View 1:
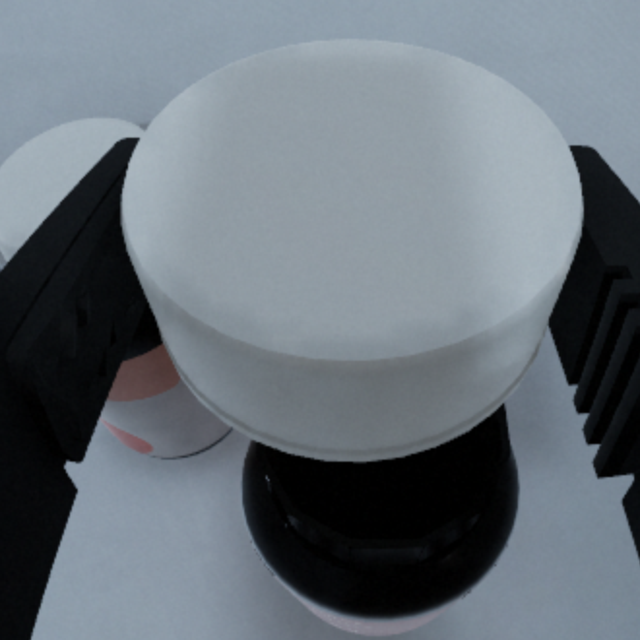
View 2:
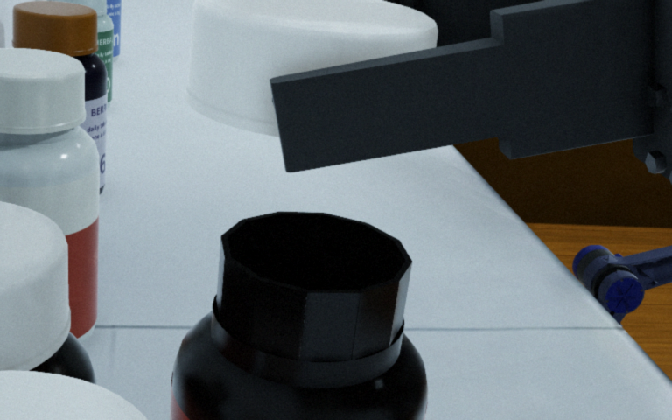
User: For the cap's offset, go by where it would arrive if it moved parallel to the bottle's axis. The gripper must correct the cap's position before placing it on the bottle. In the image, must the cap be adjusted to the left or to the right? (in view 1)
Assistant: To the right

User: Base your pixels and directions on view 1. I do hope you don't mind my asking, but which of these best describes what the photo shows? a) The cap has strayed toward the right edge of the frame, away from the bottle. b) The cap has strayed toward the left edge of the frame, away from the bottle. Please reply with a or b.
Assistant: b

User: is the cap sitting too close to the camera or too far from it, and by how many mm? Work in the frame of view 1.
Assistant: too far from the camera, 6 mm

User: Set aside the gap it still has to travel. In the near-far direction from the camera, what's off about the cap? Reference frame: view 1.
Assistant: It's too far from the camera.

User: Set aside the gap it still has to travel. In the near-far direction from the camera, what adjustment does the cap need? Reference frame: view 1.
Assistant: Move it nearer the camera.
